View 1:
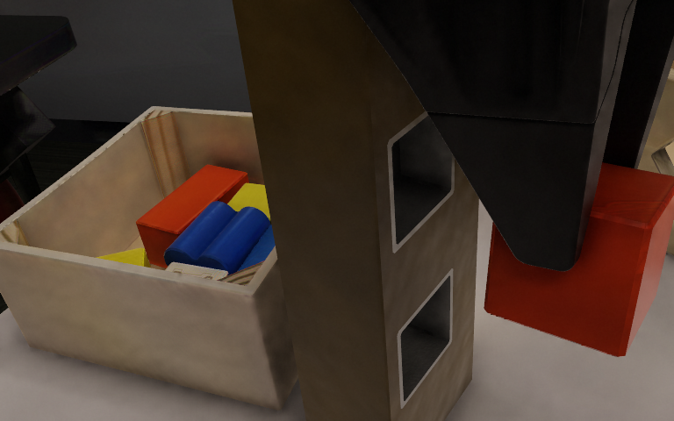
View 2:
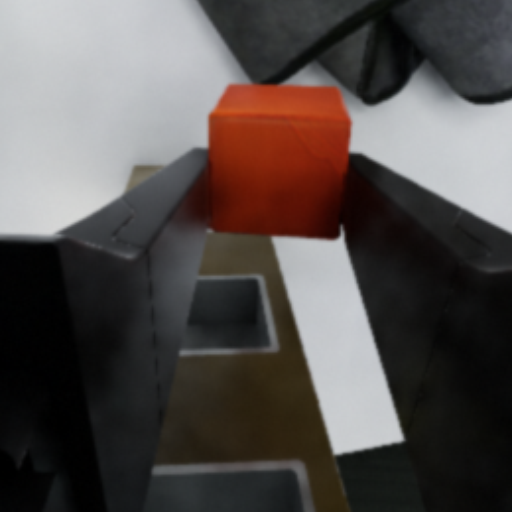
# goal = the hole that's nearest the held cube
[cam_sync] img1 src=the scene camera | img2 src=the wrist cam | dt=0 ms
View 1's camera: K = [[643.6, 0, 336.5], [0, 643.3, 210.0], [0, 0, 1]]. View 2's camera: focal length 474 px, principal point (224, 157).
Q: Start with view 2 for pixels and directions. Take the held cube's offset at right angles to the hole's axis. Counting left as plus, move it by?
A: 17.4 mm
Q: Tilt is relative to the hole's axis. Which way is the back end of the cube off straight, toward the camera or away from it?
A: Toward the camera, by 2°.
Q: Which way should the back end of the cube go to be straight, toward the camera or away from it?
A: Away from the camera, by 2°.
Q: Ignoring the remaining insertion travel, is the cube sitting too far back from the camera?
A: No.
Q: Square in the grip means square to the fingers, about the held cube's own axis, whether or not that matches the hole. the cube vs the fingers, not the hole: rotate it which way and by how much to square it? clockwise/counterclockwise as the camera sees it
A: counterclockwise, 6°
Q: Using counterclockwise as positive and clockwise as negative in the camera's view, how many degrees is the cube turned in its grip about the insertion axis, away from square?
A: -6°
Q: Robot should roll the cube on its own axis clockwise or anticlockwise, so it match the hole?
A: anticlockwise
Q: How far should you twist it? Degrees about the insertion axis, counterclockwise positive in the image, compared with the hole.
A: +11
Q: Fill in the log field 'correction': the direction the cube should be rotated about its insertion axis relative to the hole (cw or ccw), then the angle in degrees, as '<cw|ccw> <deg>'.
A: ccw 11
